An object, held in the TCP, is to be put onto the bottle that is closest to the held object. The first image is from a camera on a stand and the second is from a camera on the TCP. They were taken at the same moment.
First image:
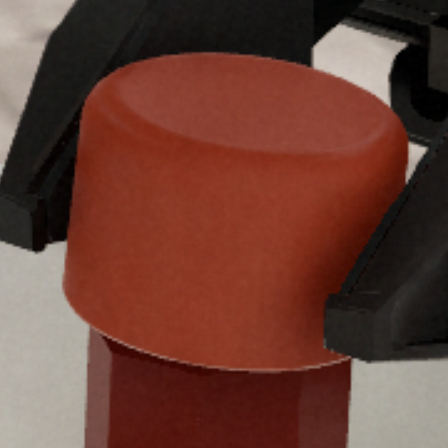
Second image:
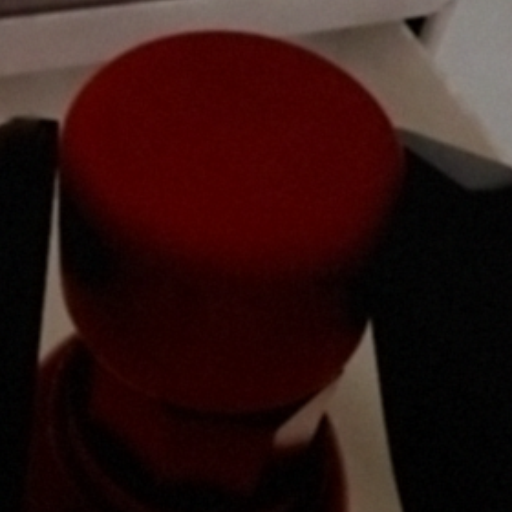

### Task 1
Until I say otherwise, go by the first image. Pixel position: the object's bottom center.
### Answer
(223, 305)
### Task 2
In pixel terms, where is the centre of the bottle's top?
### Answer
(218, 329)
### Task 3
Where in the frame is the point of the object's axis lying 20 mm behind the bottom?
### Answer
(248, 106)
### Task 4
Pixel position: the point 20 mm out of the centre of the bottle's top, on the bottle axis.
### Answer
(228, 128)
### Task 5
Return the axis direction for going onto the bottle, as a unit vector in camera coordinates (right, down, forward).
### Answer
[-0.03, 0.93, 0.36]
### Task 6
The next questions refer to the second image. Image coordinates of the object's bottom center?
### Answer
(213, 272)
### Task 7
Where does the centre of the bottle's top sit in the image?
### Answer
(222, 311)
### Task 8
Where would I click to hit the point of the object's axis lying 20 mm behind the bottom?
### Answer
(232, 131)
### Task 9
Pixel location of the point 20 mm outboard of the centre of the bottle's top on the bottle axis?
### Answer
(263, 179)
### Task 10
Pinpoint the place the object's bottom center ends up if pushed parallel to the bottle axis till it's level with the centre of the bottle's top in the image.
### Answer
(207, 292)
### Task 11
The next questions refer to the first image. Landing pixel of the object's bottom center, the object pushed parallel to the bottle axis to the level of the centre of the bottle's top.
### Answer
(221, 339)
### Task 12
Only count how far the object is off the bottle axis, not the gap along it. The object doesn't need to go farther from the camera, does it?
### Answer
Yes, it does.
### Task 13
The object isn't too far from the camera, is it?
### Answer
No, it isn't.
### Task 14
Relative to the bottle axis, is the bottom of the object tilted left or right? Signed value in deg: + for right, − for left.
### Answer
-4
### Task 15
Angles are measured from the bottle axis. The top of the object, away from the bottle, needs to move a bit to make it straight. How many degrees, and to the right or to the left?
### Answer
4° to the left
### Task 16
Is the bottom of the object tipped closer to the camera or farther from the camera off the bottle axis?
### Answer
farther
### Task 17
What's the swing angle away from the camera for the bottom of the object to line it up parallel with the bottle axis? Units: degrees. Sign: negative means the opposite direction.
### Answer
-3
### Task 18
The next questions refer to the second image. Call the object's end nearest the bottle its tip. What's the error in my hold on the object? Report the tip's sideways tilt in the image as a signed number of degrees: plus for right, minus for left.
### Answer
5°
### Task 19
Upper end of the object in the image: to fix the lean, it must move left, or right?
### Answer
right
